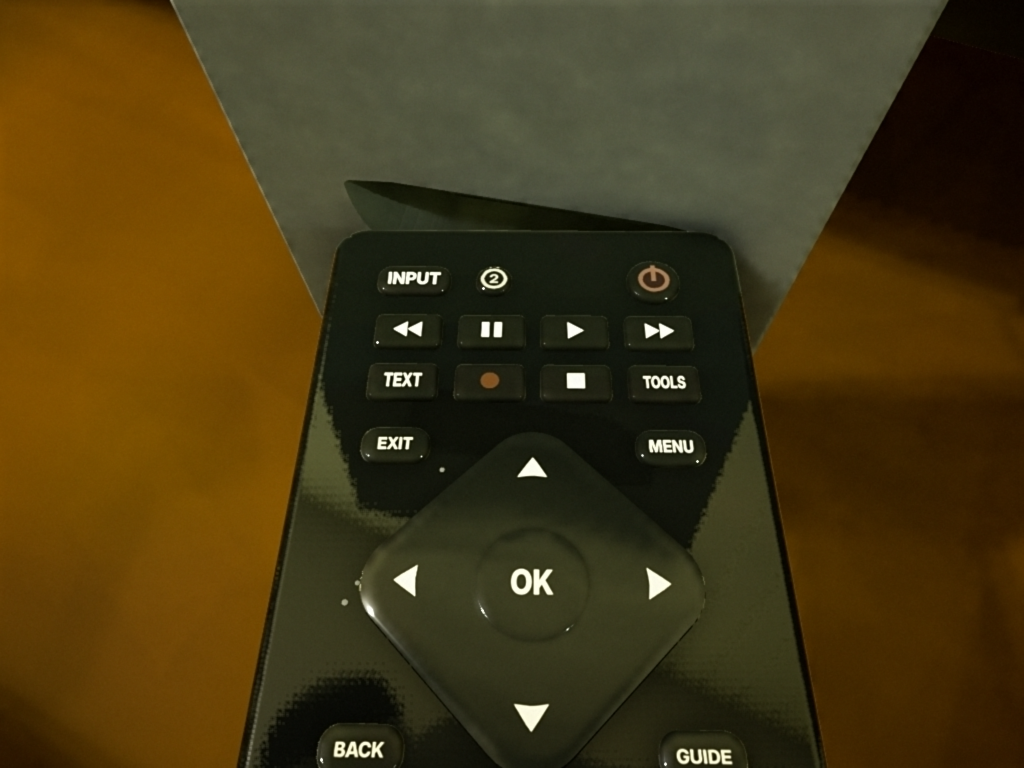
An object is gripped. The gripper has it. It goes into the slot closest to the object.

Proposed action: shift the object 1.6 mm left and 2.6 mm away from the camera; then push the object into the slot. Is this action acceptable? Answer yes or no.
No. Swing the object's tail end 10° left and 8° away from the camera, pivoting on its leading end. Then make that move, and push it straight in.
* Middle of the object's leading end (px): (532, 272)
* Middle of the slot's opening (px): (527, 250)
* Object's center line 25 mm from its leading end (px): (532, 416)
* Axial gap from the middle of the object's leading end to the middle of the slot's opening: 5.5 mm
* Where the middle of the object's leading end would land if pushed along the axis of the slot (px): (540, 243)
